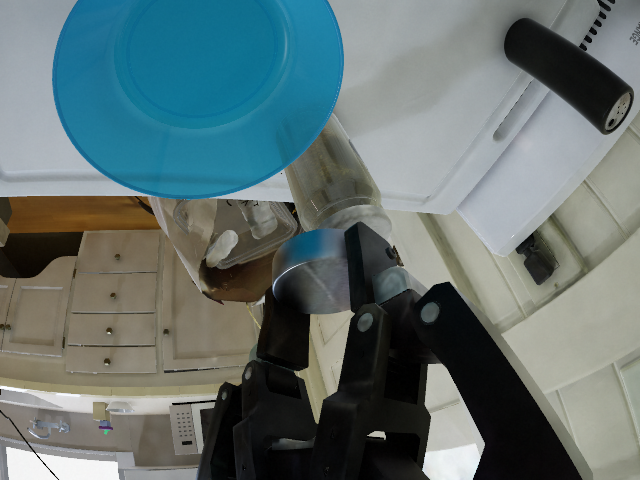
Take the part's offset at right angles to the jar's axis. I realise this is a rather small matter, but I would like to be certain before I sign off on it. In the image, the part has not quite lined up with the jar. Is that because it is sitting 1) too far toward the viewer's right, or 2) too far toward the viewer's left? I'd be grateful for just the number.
2
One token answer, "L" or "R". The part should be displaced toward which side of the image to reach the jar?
R
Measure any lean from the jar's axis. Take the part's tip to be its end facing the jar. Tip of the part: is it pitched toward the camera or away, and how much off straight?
Away, 8°
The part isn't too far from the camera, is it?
No, it isn't.
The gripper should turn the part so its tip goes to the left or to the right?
So the tip goes to the left.
